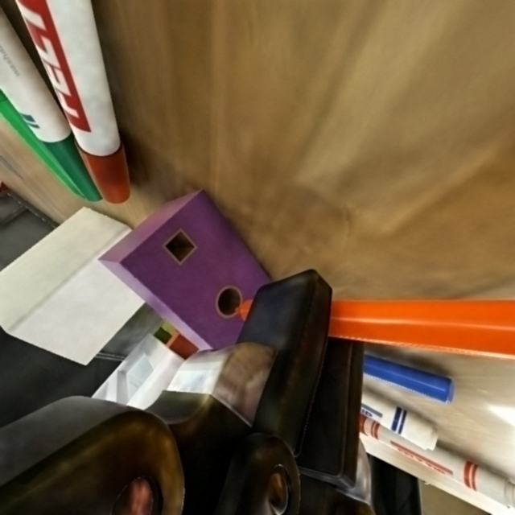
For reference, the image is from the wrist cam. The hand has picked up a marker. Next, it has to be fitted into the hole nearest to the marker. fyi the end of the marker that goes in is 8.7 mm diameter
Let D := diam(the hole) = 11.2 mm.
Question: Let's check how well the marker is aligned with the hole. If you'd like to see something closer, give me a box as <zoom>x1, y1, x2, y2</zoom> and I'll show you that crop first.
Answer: <zoom>180, 250, 280, 350</zoom>
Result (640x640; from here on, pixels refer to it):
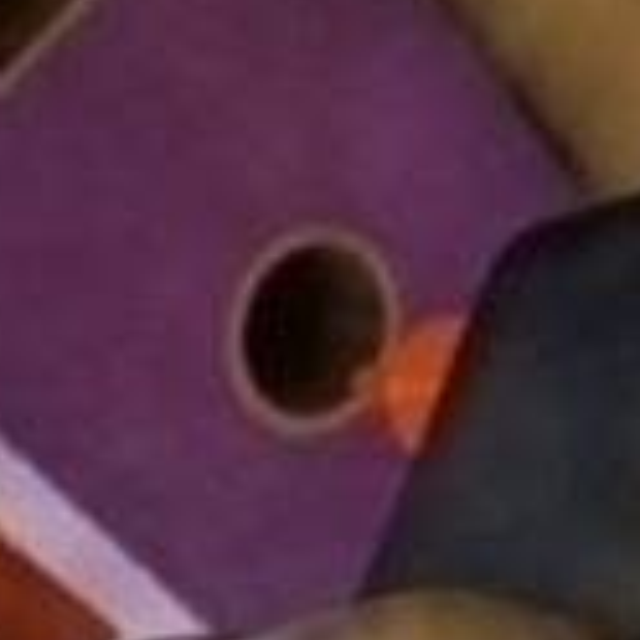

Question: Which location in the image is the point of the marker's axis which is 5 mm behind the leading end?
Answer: (404, 385)

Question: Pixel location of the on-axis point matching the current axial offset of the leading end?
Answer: (337, 335)

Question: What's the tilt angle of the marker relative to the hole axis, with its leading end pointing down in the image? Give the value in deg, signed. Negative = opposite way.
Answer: 7

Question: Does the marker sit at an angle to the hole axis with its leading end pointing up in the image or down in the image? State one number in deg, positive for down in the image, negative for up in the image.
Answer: 7

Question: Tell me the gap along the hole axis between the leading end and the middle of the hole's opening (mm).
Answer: 2.3

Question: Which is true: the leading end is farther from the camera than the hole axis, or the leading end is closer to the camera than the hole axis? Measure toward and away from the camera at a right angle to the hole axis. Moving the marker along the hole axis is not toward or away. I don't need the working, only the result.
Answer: farther

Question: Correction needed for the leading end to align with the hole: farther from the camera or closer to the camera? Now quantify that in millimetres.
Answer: 2.9 mm closer

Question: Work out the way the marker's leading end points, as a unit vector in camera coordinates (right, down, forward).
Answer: [-0.60, 0.13, 0.79]

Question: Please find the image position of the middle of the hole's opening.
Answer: (316, 330)

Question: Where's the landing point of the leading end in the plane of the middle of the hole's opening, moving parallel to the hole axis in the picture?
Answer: (340, 376)

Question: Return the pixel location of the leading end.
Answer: (361, 382)

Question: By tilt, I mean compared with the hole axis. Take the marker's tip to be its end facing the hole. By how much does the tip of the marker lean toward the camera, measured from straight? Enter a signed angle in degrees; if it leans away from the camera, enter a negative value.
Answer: -7°

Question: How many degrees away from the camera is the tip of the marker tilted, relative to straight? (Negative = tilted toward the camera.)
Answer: 7°

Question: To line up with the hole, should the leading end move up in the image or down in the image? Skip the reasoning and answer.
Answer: up
